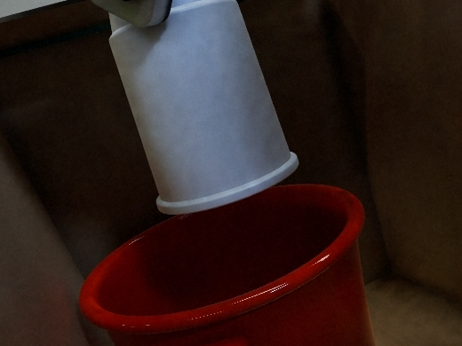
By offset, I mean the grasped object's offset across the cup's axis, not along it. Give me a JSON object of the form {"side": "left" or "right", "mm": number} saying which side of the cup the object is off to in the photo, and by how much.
{"side": "right", "mm": 7.6}
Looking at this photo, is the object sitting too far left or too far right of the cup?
It's sitting too far right.
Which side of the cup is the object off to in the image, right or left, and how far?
Right, 7.6 mm
